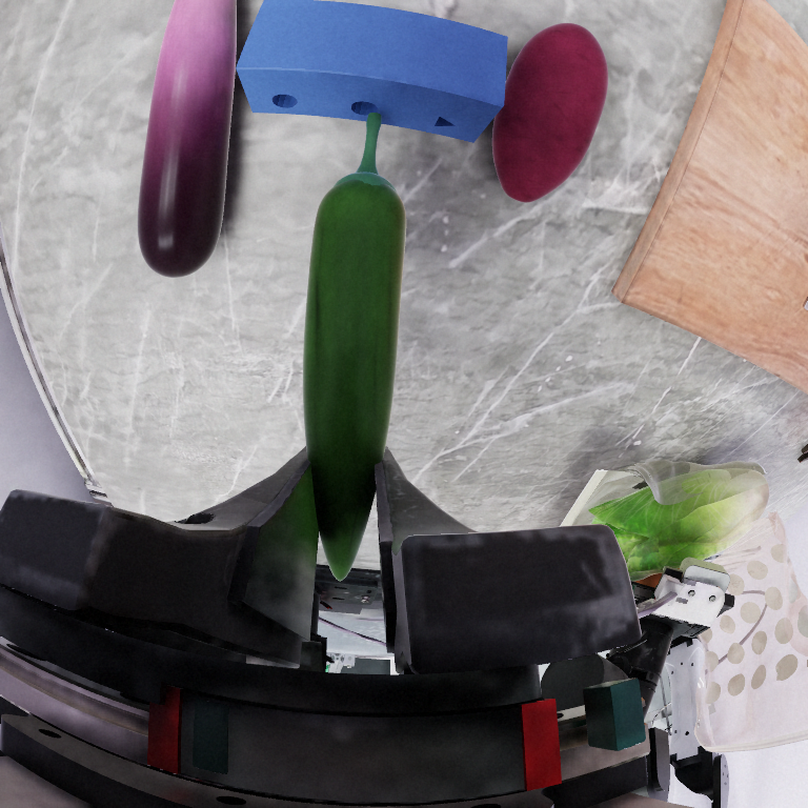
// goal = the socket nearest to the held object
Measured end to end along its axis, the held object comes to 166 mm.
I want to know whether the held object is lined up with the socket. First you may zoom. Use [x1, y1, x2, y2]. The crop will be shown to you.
[340, 70, 460, 190]
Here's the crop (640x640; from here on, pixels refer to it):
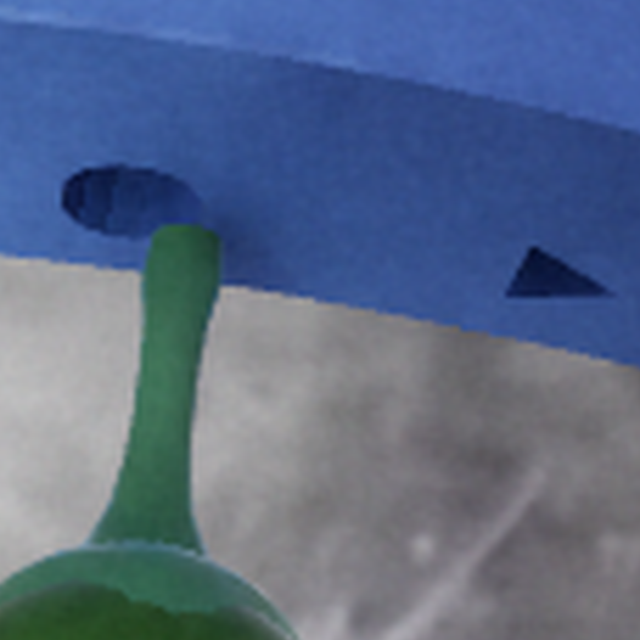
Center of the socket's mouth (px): (129, 203)
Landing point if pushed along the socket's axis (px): (191, 214)
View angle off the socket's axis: 58.1°

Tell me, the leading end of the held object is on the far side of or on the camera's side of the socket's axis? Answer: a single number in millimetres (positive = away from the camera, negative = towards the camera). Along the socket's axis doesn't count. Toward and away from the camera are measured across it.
0.2
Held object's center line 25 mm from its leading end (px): (145, 595)
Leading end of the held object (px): (186, 239)
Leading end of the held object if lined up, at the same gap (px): (124, 228)

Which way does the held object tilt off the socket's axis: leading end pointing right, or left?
Left

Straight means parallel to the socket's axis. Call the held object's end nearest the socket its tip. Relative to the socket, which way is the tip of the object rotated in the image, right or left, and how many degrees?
Left, 3.1 degrees
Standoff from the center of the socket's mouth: 2.0 mm
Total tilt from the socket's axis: 3.1°
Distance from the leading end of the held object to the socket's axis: 3.8 mm
